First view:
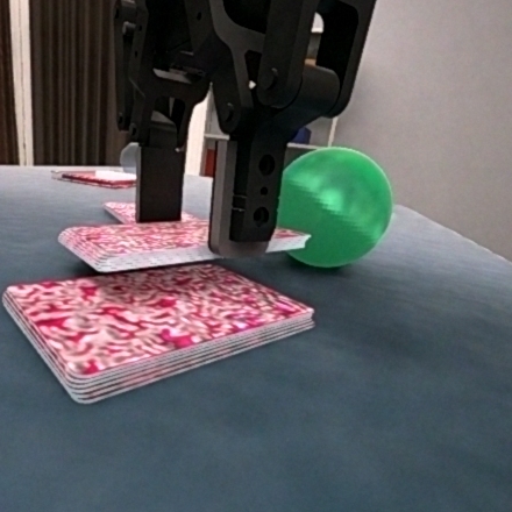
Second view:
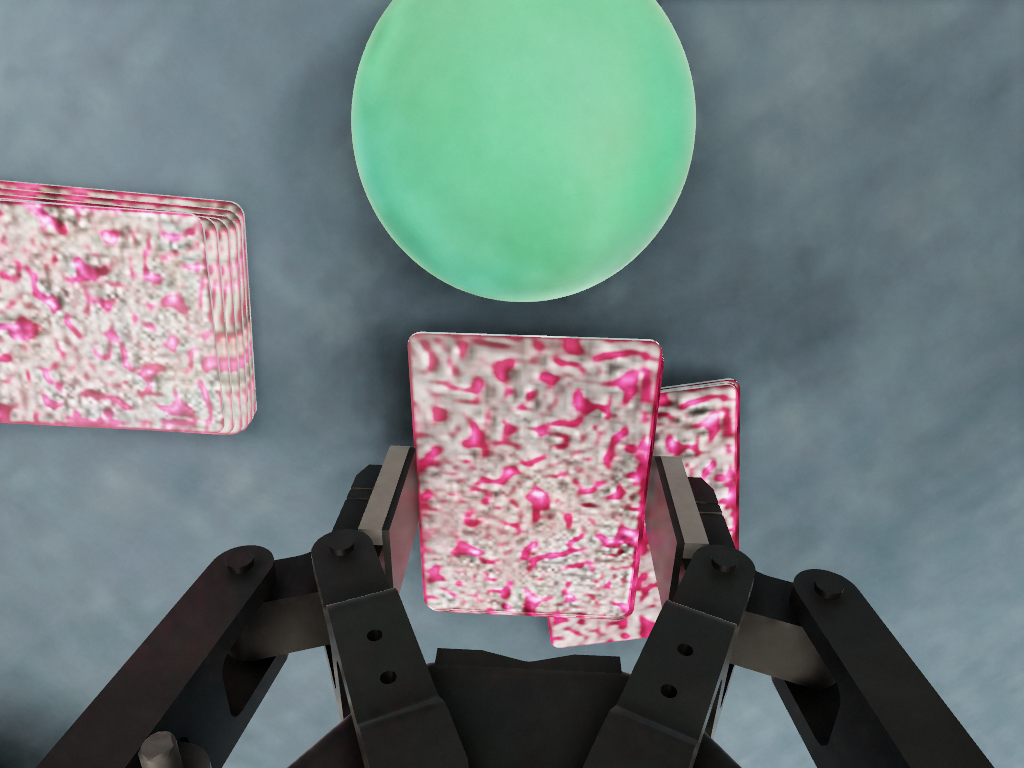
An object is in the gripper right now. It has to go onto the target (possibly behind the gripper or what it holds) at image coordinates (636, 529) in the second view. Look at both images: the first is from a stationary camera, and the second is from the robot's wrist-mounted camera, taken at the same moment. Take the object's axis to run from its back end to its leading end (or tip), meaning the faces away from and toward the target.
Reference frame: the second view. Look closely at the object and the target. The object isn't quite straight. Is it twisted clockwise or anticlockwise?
clockwise

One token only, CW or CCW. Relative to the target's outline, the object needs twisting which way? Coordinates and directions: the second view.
CCW

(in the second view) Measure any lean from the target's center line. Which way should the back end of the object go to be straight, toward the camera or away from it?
Toward the camera, by 2°.

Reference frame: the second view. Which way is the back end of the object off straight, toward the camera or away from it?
Away from the camera, by 2°.

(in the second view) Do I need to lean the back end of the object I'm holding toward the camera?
Yes.

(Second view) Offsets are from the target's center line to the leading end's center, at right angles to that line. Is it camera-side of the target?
Yes.

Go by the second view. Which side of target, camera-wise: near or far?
Near.

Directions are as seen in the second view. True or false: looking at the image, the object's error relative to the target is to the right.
False

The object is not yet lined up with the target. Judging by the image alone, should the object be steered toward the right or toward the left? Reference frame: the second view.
Toward the right

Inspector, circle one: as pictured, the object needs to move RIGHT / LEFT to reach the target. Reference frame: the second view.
Right

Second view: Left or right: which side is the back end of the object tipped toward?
Left

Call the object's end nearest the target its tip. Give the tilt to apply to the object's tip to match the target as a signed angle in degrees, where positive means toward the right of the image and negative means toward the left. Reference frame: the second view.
-5°
